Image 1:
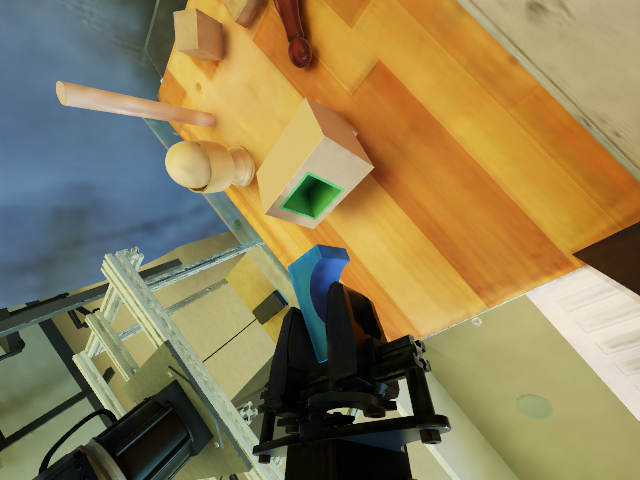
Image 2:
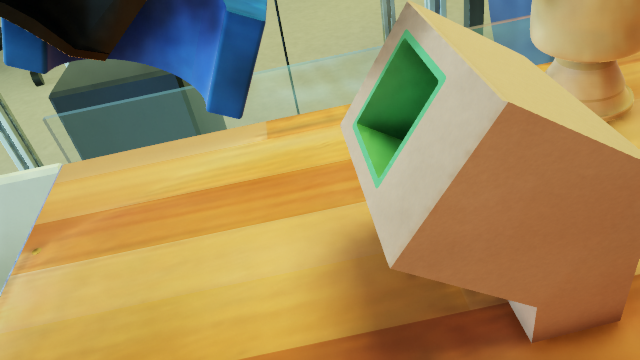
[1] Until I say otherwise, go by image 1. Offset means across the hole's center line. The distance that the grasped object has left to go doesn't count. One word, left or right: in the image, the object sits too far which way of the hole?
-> left
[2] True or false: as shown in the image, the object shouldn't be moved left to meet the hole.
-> True
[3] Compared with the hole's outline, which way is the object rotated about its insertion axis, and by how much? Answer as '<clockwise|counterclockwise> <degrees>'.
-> clockwise 4
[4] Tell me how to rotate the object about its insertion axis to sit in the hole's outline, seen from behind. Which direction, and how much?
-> Counterclockwise, 4 degrees
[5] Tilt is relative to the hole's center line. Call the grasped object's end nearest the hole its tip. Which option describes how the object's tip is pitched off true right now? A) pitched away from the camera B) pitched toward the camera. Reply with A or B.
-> B
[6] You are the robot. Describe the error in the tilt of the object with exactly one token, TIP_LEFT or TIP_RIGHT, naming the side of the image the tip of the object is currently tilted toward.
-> TIP_LEFT
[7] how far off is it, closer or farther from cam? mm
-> farther, 15.4 mm
